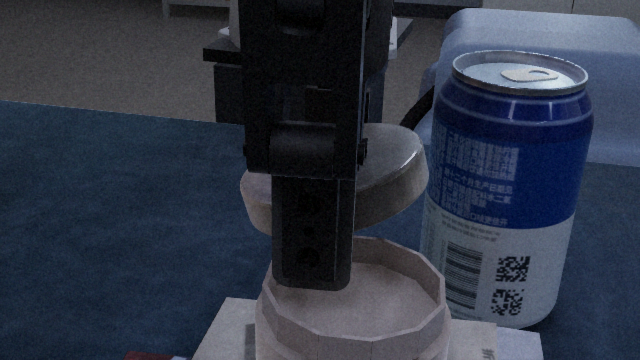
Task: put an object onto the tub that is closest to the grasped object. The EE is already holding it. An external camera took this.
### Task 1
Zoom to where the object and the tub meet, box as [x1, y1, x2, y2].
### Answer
[190, 20, 530, 360]
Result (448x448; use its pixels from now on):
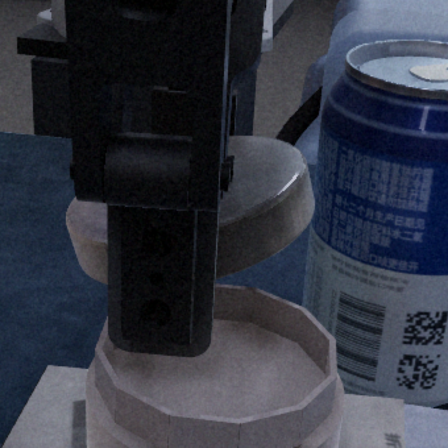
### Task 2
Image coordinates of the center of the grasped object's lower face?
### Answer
(195,229)
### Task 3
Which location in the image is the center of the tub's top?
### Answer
(217,343)
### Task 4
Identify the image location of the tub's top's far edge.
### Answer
(218,281)
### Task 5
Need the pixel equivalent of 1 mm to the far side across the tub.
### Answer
2.6
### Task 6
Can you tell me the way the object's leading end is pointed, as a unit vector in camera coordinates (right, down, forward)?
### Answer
[0.24, 0.89, 0.39]
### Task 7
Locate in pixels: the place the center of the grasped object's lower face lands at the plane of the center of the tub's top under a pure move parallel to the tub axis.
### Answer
(194,266)
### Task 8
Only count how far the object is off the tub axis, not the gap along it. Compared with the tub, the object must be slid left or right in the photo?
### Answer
Right
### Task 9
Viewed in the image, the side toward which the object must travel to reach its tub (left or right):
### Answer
Right
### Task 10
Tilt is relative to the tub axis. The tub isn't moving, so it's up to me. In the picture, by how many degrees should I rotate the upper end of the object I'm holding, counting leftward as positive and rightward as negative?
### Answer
-15°
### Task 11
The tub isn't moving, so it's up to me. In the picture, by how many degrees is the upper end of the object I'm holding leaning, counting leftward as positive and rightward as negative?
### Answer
15°
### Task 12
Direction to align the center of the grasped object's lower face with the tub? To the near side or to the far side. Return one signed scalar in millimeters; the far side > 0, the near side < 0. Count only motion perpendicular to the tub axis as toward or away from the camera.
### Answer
-33.1
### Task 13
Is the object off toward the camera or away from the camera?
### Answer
away from the camera
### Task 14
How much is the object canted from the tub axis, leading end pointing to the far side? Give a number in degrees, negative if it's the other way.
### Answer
-2
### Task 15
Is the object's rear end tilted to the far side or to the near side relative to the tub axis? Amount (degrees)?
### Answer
2 degrees to the far side
